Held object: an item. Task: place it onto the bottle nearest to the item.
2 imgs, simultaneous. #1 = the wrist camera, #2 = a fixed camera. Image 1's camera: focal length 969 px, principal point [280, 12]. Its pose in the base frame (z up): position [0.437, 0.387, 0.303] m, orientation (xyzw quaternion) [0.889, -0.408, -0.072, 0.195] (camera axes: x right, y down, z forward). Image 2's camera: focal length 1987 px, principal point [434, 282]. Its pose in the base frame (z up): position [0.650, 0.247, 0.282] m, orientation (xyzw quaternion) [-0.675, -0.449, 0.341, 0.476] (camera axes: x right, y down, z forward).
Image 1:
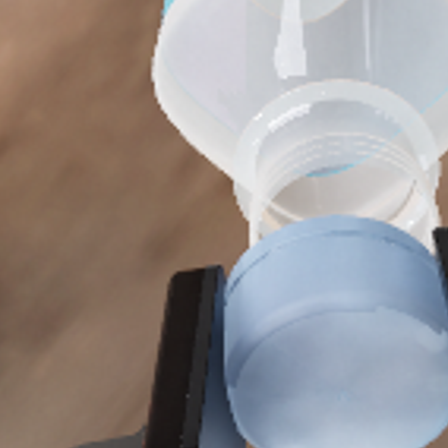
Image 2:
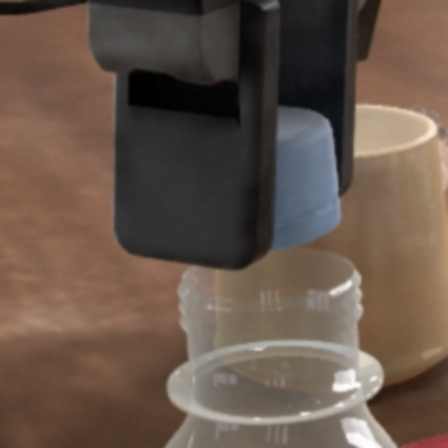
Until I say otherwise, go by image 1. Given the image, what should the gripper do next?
Tilt the item's tail end 2 degrees toward the viewer, pivoting on its leading end. Move the item 2.7 mm to the right and 6.0 mm toward the viewer. Then guide it straight on.
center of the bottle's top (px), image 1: [345, 237]
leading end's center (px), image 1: [335, 303]
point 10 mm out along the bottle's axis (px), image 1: [352, 285]
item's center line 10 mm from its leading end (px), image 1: [341, 358]
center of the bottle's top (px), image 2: [268, 276]
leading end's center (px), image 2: [237, 229]
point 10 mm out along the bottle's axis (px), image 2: [264, 211]
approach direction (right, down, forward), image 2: [0.03, 0.95, 0.31]
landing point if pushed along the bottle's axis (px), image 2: [239, 267]
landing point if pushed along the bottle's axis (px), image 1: [331, 274]
